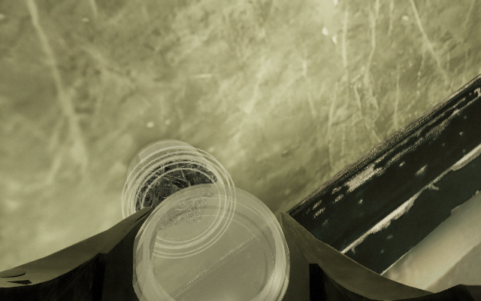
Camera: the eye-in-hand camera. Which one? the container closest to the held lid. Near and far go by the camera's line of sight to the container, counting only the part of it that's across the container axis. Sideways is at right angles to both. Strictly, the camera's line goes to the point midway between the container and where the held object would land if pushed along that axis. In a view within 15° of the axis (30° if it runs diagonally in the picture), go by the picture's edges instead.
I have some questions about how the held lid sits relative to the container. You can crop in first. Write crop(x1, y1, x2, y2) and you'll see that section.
crop(80, 41, 340, 301)
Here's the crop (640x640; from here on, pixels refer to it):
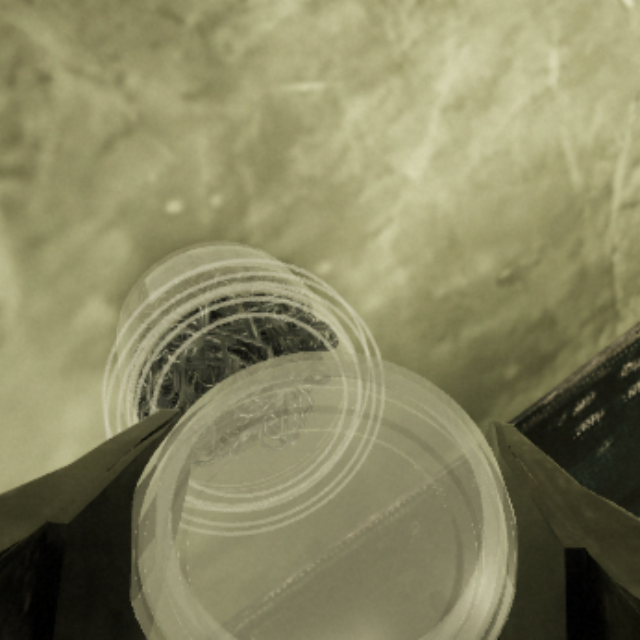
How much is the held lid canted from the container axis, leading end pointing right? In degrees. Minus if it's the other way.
17
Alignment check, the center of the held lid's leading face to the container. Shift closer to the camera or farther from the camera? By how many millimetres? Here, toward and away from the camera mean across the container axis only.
4.5 mm closer
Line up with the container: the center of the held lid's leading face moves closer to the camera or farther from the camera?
closer
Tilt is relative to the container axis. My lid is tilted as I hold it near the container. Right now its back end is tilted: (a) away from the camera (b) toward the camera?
b
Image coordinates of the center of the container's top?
(254, 408)
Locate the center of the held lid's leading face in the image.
(327, 524)
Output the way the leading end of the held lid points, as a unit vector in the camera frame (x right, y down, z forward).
[-0.01, -0.16, 0.99]
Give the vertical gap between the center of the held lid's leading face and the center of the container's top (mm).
42.7
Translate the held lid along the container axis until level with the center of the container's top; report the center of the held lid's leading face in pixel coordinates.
(272, 420)
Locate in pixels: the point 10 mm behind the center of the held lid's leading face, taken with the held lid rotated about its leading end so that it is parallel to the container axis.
(346, 559)
